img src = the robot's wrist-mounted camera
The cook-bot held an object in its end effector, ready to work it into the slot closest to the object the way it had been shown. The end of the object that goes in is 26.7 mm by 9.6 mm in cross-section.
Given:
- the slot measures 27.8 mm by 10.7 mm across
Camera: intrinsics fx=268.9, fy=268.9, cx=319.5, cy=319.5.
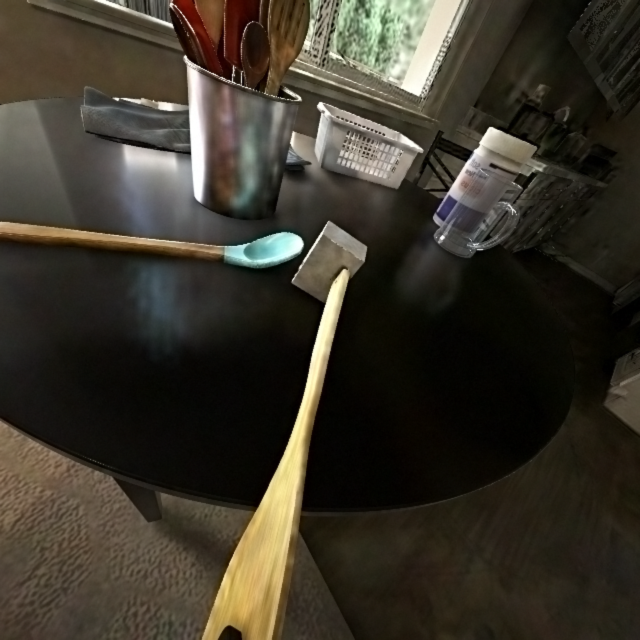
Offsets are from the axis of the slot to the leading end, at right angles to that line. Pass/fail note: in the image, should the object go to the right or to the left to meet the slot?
To the left
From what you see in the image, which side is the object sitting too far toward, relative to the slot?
The right
